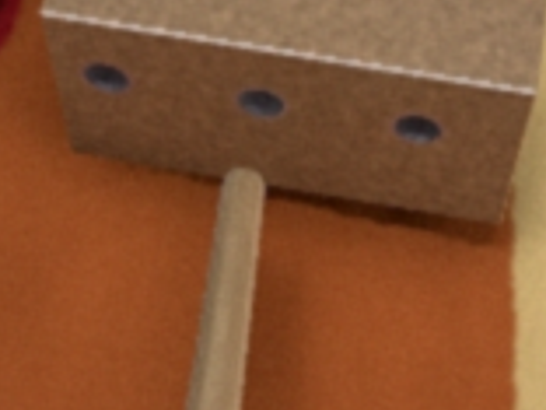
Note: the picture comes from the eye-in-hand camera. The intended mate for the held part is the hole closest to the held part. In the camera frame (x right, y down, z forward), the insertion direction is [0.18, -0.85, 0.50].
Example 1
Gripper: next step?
Swing the held part's tail end 4° to the left and 17° away from the viewer, pivoting on its leading end. Move the held part 4.7 mm away from the viewer. Then guide it straight in.
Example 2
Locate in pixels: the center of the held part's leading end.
(244, 179)
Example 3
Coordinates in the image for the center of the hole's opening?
(260, 103)
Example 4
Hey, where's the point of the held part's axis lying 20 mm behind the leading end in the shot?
(228, 301)
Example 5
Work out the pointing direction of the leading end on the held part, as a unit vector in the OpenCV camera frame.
[0.06, -0.69, 0.72]
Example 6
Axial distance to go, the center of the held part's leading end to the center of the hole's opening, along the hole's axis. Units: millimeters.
14.3 mm
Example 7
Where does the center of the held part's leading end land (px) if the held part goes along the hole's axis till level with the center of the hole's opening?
(267, 84)
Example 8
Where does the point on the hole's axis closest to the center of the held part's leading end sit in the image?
(238, 196)
